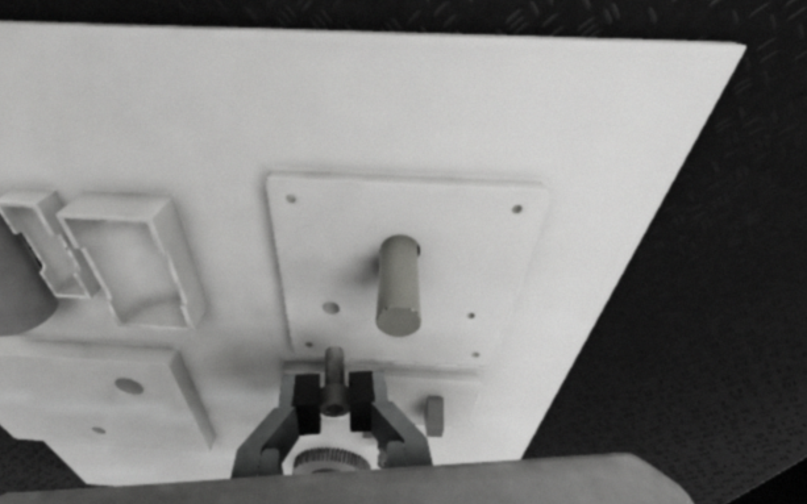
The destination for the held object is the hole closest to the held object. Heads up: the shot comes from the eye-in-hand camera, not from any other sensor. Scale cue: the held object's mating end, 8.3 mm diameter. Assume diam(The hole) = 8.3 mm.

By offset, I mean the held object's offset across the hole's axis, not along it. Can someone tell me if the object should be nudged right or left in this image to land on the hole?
It should be nudged left.
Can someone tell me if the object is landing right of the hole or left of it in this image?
It's landing right of it.
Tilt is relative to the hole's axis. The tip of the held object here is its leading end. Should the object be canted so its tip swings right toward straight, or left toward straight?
Right
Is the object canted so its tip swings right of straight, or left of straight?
Left
